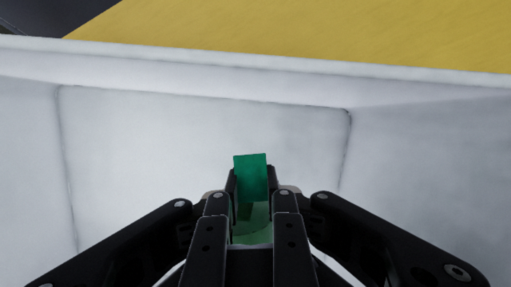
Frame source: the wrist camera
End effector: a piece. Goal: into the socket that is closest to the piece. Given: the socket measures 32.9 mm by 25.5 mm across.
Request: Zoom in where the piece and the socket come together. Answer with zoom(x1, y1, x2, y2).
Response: zoom(180, 120, 320, 260)
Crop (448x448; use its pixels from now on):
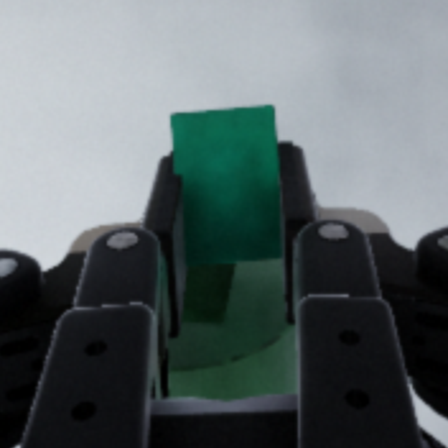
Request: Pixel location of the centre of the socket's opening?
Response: [180, 280]
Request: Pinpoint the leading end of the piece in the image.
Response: [236, 247]
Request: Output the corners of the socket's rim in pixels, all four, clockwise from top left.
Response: [147, 245], [238, 249], [223, 324], [110, 317]
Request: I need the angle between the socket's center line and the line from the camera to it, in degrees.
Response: 59.1°
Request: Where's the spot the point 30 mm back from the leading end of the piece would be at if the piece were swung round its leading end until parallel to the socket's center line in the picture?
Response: [236, 125]
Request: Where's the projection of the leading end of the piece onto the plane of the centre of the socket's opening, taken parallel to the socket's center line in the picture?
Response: [236, 290]
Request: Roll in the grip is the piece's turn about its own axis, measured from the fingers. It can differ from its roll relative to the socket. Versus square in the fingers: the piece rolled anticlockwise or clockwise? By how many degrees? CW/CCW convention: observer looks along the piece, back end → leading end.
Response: clockwise, 0.8°
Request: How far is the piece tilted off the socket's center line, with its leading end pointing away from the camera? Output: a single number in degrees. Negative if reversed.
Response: -16.5
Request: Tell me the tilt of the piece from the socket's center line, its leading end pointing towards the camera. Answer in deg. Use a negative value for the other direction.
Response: 16.5
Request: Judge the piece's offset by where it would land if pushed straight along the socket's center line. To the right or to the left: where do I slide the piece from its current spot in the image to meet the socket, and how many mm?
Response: To the left, 13.6 mm
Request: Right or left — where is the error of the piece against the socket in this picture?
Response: Right
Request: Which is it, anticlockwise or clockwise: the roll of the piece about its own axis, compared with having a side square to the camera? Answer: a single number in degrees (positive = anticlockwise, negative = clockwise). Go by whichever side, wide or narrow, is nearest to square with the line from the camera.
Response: -2.5
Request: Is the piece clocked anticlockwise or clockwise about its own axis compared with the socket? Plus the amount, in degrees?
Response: anticlockwise, 5.5°
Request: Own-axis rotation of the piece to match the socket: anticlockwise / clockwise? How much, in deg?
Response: clockwise, 5.5°
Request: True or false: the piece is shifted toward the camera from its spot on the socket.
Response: True
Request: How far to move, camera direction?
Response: 5.3 mm away from the camera.
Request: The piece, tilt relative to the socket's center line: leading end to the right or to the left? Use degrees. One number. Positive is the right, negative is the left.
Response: 3.9
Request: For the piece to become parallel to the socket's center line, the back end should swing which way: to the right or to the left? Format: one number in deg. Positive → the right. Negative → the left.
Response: 3.9
